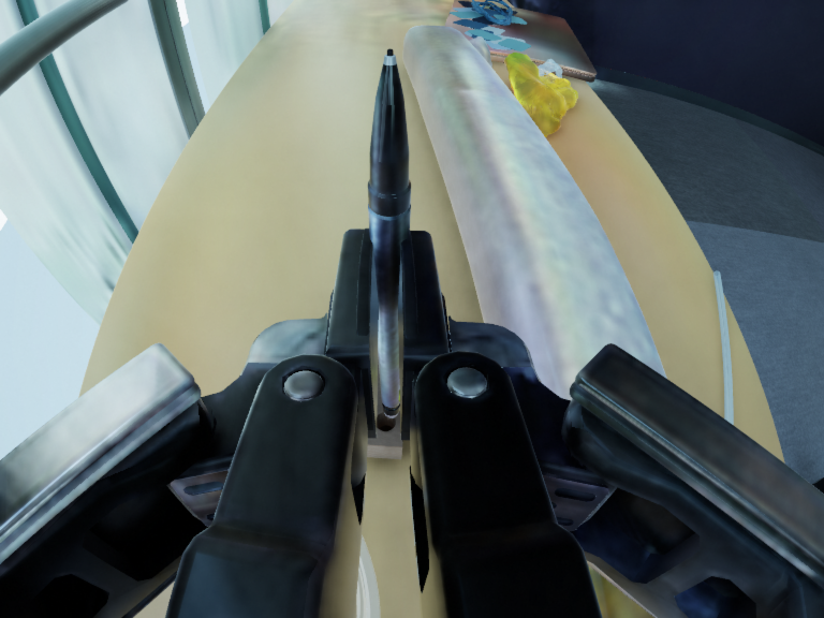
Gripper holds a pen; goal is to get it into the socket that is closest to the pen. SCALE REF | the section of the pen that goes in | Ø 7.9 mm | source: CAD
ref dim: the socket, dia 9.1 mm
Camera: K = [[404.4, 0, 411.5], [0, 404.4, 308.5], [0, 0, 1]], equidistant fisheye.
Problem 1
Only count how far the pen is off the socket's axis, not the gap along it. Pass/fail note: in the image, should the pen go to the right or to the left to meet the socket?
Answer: To the left
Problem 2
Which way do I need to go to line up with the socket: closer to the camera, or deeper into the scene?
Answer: Closer to the camera.
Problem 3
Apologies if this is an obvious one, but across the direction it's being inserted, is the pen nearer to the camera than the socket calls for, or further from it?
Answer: further
